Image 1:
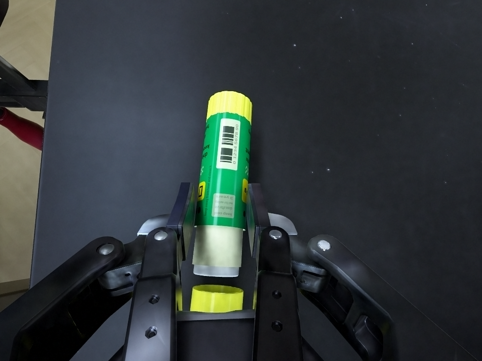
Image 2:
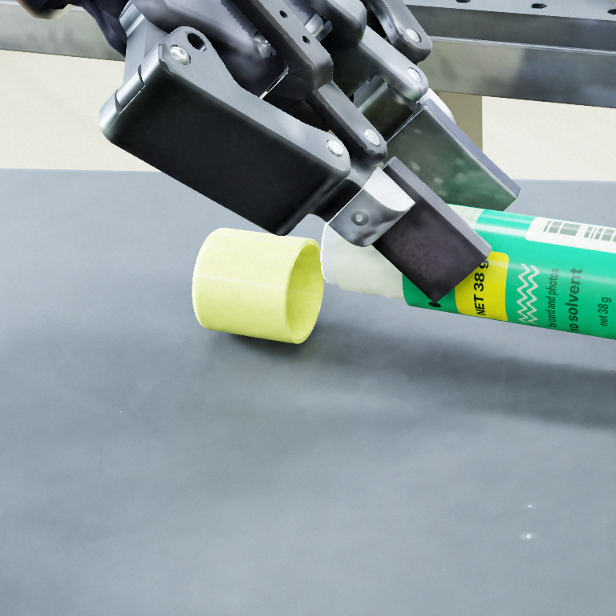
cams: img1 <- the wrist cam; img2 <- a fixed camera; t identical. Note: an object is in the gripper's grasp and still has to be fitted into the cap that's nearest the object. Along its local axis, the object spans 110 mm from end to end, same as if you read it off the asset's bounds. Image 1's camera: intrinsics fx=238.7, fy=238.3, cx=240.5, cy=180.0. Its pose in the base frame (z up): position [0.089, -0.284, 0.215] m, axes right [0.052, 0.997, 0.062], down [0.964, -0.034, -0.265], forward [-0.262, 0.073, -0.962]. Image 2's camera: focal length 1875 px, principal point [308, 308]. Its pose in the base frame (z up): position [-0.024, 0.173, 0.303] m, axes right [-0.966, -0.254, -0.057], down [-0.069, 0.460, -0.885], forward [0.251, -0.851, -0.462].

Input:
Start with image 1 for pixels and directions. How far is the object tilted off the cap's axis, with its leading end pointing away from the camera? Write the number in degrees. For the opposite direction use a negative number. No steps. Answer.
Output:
-2
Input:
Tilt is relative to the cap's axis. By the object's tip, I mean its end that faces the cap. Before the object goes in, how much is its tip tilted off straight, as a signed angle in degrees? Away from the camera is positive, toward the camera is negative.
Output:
-2°
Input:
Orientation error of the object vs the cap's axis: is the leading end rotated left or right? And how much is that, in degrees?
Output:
Right, 1 degree
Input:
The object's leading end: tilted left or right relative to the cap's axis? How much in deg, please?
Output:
Right, 1 degree
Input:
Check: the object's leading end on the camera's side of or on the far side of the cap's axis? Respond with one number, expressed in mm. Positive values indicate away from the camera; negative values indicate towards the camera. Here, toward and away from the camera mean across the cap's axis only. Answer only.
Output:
-16.8
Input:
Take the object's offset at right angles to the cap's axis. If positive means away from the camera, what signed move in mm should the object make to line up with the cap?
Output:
+16.8 mm
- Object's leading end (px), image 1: [215, 274]
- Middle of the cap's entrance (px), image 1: [218, 288]
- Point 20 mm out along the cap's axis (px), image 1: [221, 254]
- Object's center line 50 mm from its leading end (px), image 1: [223, 187]
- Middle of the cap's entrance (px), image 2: [305, 291]
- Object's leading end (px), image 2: [335, 240]
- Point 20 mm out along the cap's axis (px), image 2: [370, 300]
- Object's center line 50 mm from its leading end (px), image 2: [505, 266]
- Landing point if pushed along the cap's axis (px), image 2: [304, 236]
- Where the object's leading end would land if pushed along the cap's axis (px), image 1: [214, 293]
